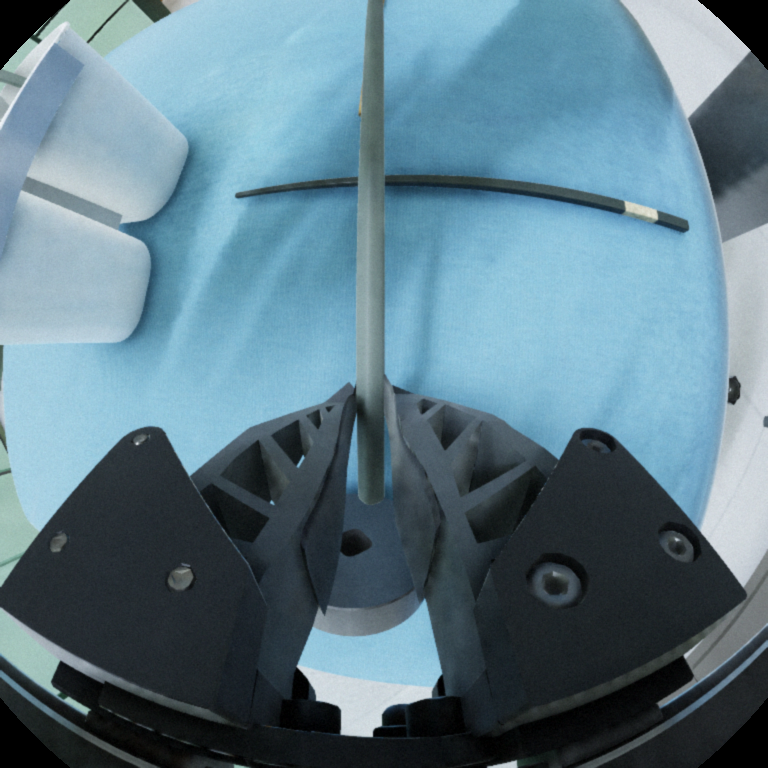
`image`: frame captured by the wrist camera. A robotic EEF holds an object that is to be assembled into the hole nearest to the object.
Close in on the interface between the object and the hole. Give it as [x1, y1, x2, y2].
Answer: [240, 390, 470, 620]
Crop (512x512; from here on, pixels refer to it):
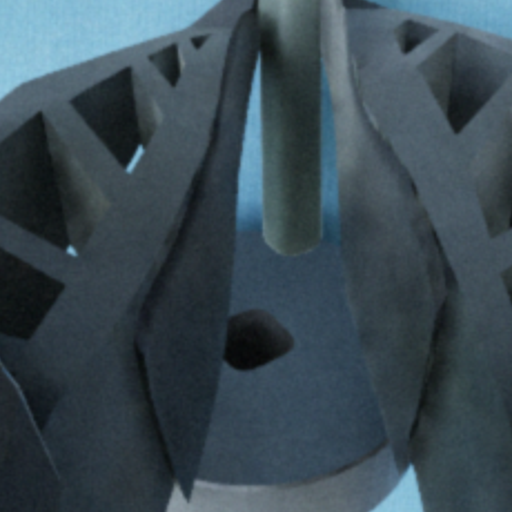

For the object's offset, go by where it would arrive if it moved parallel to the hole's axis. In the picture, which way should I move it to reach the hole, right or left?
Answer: left

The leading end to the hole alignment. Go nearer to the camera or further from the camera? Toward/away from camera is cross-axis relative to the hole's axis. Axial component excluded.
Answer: further

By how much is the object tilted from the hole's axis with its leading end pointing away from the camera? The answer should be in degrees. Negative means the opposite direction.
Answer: -9

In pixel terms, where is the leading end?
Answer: (292, 245)

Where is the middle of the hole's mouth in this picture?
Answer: (250, 338)

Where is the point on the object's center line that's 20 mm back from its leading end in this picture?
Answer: (291, 111)

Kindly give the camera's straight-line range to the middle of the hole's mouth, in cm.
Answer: 12.5 cm

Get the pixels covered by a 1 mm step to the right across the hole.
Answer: 6.3

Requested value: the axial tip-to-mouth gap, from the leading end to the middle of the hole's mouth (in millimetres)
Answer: 22.4

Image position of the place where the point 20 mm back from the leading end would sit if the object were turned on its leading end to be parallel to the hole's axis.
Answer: (293, 122)

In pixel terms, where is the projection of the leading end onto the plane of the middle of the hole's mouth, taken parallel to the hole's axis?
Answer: (292, 352)

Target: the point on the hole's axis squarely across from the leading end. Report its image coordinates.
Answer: (245, 231)

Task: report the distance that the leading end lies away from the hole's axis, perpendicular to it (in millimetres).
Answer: 7.3
